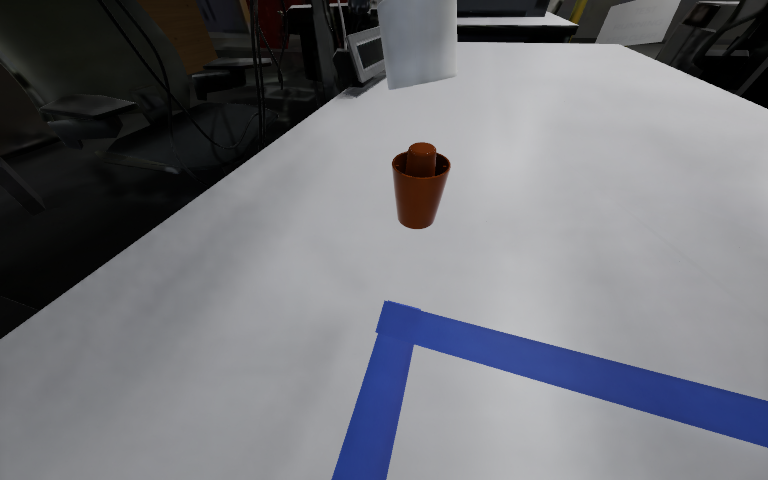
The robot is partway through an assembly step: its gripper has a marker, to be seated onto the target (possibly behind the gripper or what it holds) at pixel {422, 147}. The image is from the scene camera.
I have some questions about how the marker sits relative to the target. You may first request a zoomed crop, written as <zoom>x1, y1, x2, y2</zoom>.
<zoom>290, 0, 540, 250</zoom>
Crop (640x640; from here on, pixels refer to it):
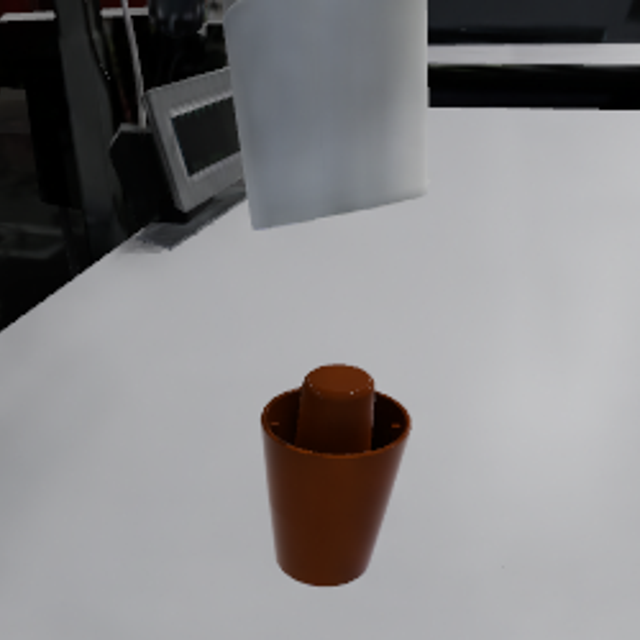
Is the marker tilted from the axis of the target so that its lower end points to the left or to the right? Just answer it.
Right
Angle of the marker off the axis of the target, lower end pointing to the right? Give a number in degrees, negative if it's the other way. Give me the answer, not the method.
10
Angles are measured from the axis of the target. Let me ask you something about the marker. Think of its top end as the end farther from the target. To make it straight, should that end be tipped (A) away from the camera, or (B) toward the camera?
B
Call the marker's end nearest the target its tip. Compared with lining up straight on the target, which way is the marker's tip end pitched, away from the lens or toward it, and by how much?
Toward the lens, 11°
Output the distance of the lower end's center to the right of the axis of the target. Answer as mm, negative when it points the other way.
-1.7
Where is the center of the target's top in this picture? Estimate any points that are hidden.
[339, 377]
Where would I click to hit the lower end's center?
[337, 213]
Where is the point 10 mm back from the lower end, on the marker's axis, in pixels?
[328, 87]
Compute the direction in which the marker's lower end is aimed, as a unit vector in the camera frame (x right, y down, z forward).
[0.17, 0.83, 0.54]
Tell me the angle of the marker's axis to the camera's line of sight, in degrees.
89°
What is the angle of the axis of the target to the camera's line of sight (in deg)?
65°
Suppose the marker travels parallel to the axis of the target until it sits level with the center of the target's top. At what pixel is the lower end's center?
[325, 377]
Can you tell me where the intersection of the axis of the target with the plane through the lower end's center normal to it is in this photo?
[354, 213]
